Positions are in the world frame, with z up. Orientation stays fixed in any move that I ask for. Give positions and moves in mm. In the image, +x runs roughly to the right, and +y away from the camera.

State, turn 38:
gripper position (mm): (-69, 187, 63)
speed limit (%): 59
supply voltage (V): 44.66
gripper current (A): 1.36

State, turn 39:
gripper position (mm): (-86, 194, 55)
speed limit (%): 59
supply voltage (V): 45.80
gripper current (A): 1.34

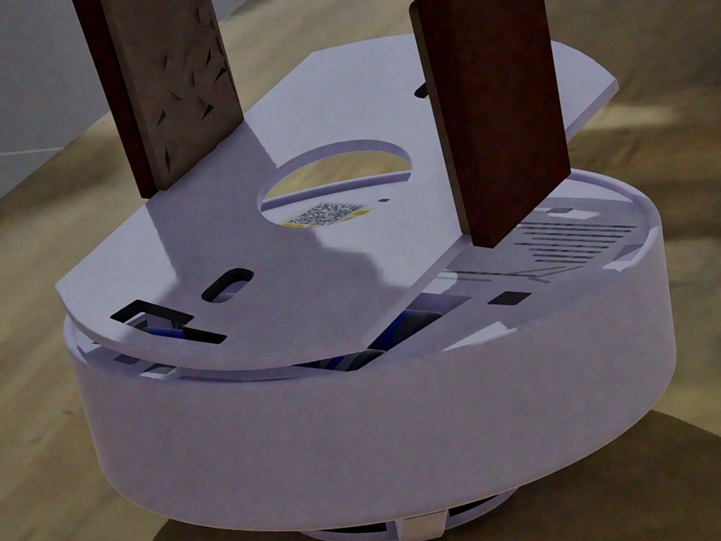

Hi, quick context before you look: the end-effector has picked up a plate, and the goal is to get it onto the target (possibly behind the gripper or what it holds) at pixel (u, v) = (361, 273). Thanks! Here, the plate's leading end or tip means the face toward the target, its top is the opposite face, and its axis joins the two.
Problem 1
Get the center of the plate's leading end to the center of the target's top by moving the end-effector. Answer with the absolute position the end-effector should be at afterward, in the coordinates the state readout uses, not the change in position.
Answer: (-85, 194, 41)
